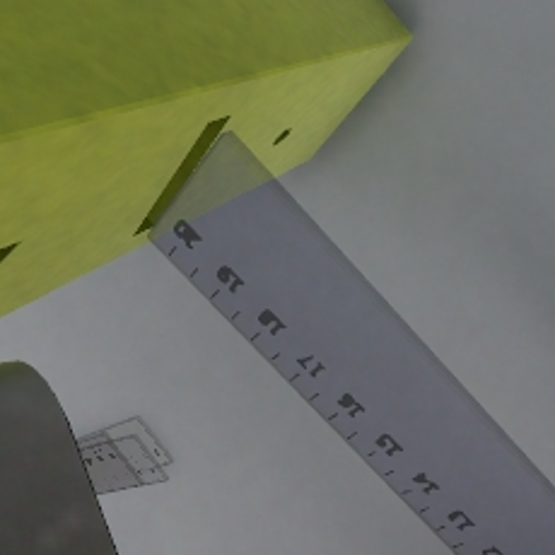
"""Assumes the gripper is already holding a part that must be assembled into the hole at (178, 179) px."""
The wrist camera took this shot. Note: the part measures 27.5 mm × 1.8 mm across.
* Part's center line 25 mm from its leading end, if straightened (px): [293, 301]
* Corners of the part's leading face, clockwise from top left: [222, 130], [230, 127], [152, 232], [145, 236]
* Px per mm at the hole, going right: 5.6
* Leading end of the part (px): [184, 186]
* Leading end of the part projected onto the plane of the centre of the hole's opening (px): [162, 163]
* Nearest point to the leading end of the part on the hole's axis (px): [198, 200]
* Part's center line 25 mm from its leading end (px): [293, 301]

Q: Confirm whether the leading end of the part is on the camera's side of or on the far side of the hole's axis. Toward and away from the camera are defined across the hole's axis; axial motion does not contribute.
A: Camera's side

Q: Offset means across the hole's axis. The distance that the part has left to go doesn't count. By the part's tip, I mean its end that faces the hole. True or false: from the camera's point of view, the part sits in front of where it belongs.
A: True
